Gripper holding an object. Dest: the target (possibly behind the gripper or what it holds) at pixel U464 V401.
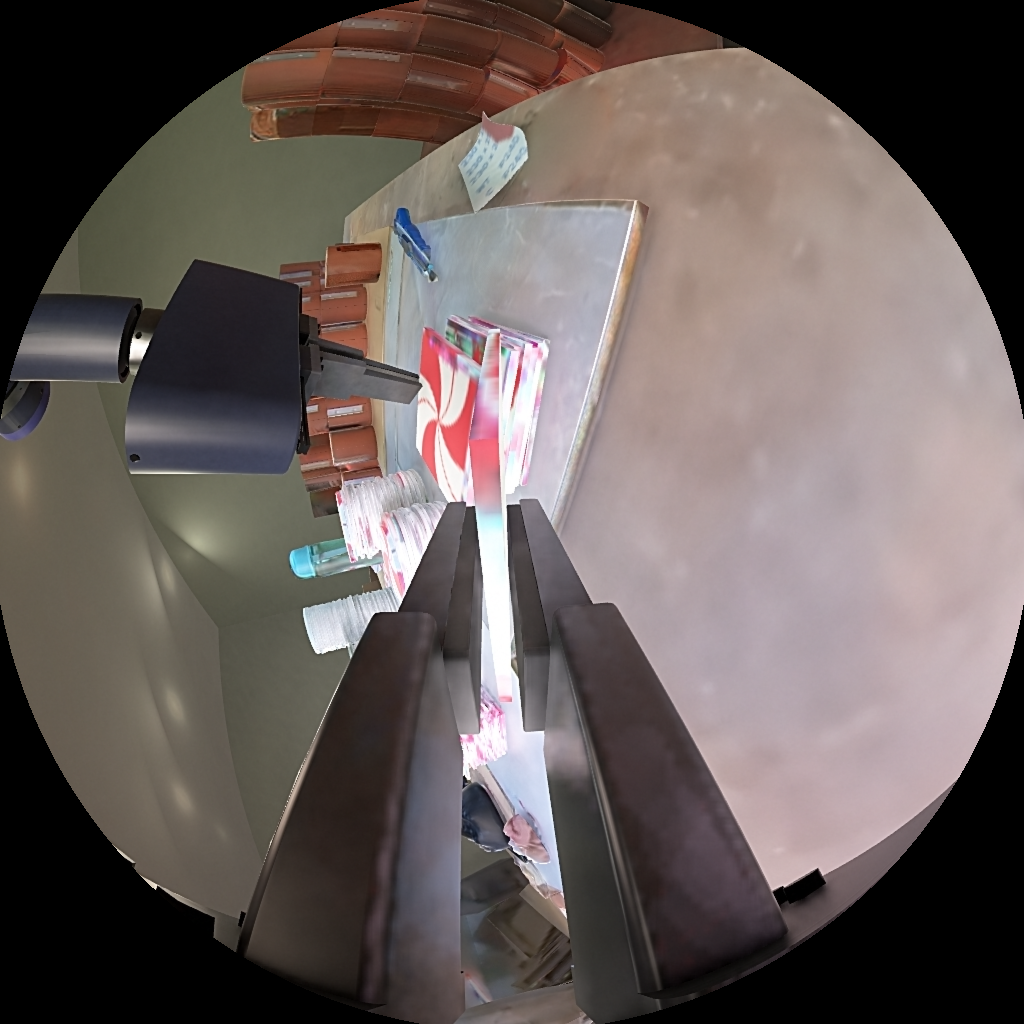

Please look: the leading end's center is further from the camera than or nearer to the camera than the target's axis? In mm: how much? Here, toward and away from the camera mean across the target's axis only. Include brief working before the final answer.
Leading end at x=446, y=419, target at x=464, y=401
Gap along the axis ≈ 18.4 mm
Pushed straight on, it lands at x=472, y=416
Its miss has a component of 6.3 px nearer to the camera
Scale that way ≈ 0.6 px/mm
Offset = 6.3 / 0.6 = 10.5 mm
So: nearer, 10.5 mm

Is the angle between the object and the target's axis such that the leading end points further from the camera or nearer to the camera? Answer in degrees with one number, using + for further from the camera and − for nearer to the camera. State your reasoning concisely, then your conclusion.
Leading end at x=446, y=419
10 mm back along its center line: x=432, y=420
If it were straight, that would be at x=432, y=420
The difference has a component of 0.0 px further from the camera
At about 0.49 px/mm, that's 0.0 / 0.49 = 0.0 mm
Its back end leans asin(0.0 / 10) = 0° that way
So: 0

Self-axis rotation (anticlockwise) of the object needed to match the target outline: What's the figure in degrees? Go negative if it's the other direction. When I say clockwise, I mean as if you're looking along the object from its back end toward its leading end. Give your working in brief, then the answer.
Across its leading end, its midline runs from x=441, y=480 to x=454, y=345
Matched to the target, that would run from x=442, y=482 to x=453, y=344
So it's rolled about 2° clockwise
So: 2

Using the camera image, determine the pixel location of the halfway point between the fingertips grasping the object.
x=413, y=389

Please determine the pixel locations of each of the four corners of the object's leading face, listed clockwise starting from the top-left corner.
x=429, y=326, x=492, y=374, x=469, y=525, x=421, y=445

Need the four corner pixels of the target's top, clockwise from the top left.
x=446, y=317, x=512, y=350, x=488, y=500, x=436, y=433

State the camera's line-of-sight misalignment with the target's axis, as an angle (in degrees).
66 degrees

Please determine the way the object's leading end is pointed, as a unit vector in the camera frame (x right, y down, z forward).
[0.86, -0.20, 0.47]
